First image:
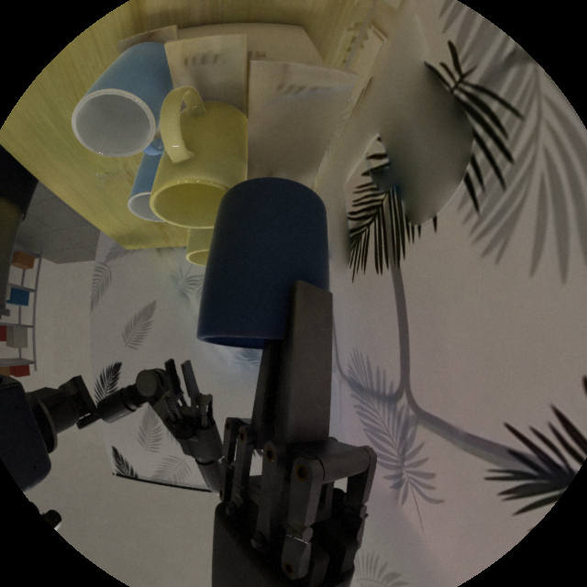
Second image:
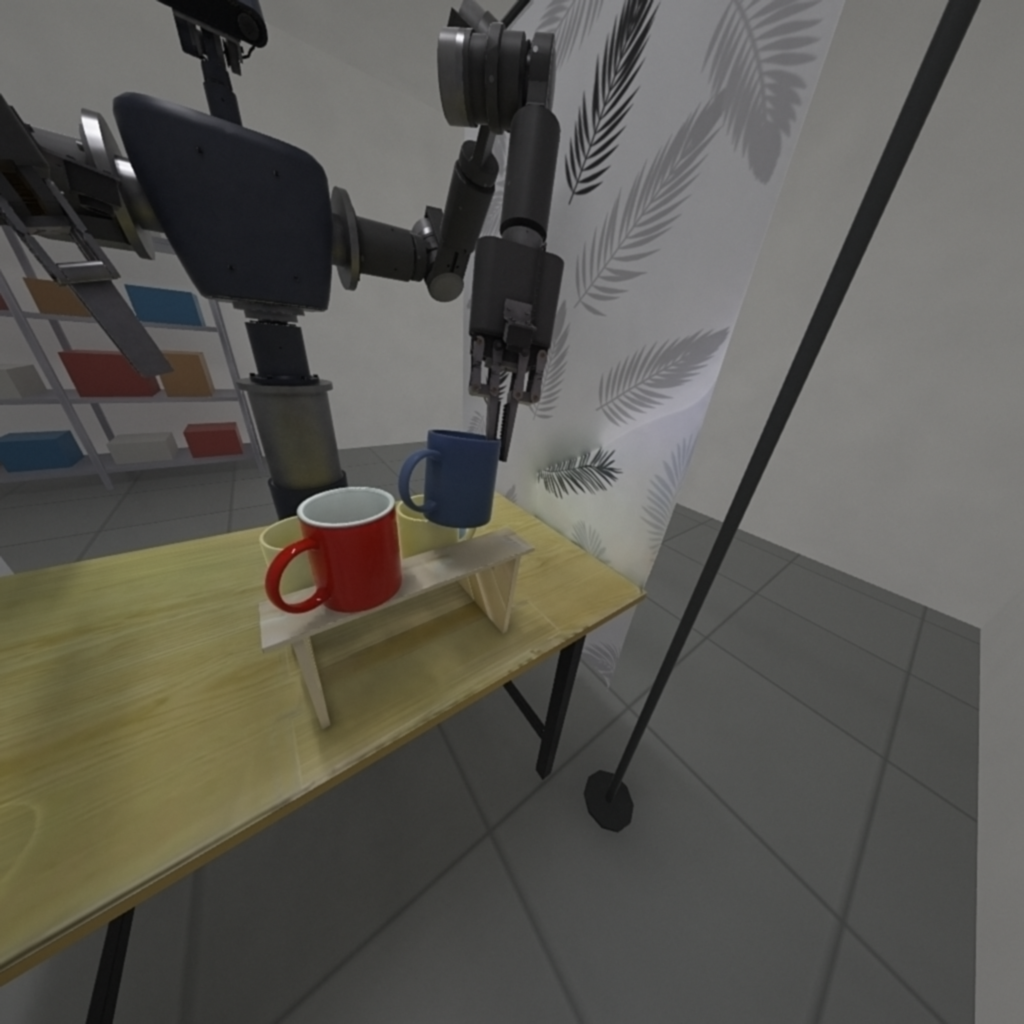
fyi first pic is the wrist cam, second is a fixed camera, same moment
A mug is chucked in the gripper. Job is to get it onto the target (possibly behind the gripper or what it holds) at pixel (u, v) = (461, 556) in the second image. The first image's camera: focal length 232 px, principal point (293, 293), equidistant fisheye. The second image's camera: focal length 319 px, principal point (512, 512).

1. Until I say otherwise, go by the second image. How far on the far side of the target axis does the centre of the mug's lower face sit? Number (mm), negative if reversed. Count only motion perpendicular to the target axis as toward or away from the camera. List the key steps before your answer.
The second image: leading end at (457, 517), target at (461, 556)
The first image: leading end at (272, 212), target at (284, 162)
Let g be the gap along the axis, d the offset away from the second image's camera, and s the offset to the right in the second image
s ≈ -5.2 mm
In the second image it looks 46.6 mm out along the axis: 0.82 g + 0.58 d = 46.6
In the first image it looks 37.5 mm out along the axis: 0.76 g - 0.39 d - 0.52 s = 37.5
Solving: g = 50.4 mm, d = 9.0 mm
Answer: 9.0
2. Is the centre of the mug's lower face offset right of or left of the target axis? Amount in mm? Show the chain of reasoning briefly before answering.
Leading end at (457, 517), target at (461, 556)
Gap along the axis ≈ 50.8 mm
Pushed straight on, it lands at (457, 552)
Its miss has a component of 4.2 px left
Scale that way ≈ 0.81 px/mm
Offset = 4.2 / 0.81 = 5.2 mm
Answer: Left, 5.2 mm
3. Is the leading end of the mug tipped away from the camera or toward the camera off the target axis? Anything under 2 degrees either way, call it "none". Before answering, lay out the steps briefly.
If it were straight, the mug would be seen about 62° from end-on
It's seen about 71° from end-on
Its back end leans 71 - 62 = 9° away from the camera, so its leading end points toward the camera
Answer: Toward
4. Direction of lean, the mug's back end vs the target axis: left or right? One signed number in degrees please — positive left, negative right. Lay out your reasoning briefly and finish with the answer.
Leading end at (457, 517)
50 mm back along its center line: (461, 476)
If it were straight, that would be at (457, 477)
The difference has a component of 4.0 px right
At about 0.9 px/mm, that's 4.0 / 0.9 = 4.4 mm
Its back end leans asin(4.4 / 50) = 5° that way, so its leading end points left
Answer: -5
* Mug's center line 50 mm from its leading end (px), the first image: (267, 274)
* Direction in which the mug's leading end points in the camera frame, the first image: [0.03, -0.95, 0.31]
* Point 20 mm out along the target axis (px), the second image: (461, 542)
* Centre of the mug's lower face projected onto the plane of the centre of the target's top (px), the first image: (272, 162)
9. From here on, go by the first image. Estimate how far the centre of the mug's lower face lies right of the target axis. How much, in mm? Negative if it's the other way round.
-10.4
